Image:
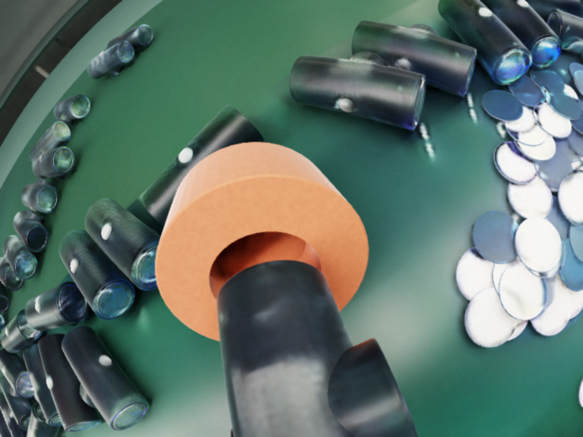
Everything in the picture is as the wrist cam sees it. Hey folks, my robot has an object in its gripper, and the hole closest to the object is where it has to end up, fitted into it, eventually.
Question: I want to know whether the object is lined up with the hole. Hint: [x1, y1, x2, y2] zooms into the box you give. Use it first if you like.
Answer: [90, 77, 450, 437]
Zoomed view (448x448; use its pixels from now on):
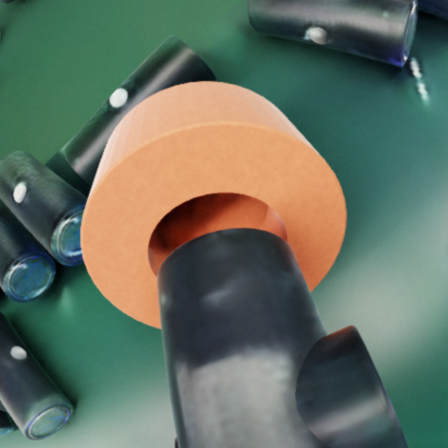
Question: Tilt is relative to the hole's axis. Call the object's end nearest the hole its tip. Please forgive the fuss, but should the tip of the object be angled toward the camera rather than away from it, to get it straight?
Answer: No
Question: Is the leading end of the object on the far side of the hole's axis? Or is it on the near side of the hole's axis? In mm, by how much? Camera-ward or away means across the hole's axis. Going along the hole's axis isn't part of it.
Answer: Near side, 3 mm
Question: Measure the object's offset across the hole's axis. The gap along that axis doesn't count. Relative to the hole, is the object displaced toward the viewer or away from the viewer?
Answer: Toward the viewer
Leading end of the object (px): x=226, y=272
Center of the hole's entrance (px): x=219, y=253
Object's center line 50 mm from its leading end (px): x=263, y=415
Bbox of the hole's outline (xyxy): [147, 192, 287, 300]
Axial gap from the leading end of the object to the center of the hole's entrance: 13 mm
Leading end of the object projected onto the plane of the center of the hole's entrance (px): x=220, y=247
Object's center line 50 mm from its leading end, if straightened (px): x=260, y=406
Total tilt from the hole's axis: 10.5 degrees
